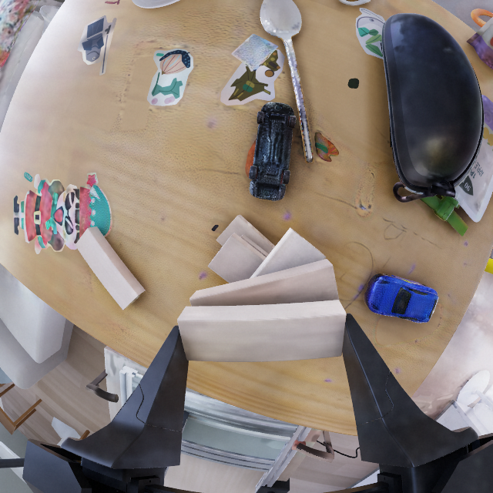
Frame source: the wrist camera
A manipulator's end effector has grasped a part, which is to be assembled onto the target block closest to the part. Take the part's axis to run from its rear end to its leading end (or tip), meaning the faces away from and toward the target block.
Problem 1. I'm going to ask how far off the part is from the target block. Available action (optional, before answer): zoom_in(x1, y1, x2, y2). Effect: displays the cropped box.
zoom_in(160, 200, 450, 490)
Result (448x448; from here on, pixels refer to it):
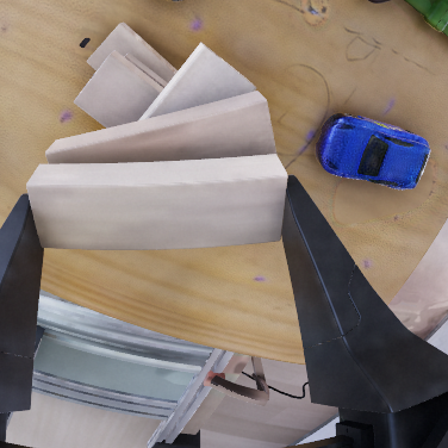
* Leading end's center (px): [158, 194]
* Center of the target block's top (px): [161, 163]
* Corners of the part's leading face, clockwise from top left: [39, 162], [276, 152], [270, 216], [52, 224]
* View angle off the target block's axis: 22 degrees
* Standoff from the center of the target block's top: 5.1 mm
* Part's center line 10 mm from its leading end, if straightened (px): [157, 208]

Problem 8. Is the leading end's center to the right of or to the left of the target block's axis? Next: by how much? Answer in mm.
Left, 0.3 mm

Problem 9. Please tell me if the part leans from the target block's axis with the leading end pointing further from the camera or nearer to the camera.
Nearer

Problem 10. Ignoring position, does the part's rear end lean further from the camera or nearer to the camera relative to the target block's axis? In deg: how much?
Further, 5 degrees

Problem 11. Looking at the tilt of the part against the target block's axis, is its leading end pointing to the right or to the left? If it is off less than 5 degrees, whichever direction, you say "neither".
neither

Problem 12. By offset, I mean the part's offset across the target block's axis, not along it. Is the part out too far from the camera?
Yes

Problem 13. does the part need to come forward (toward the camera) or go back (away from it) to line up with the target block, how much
forward, 8.9 mm

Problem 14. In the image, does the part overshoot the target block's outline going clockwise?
Yes.

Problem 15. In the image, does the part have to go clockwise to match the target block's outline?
No.
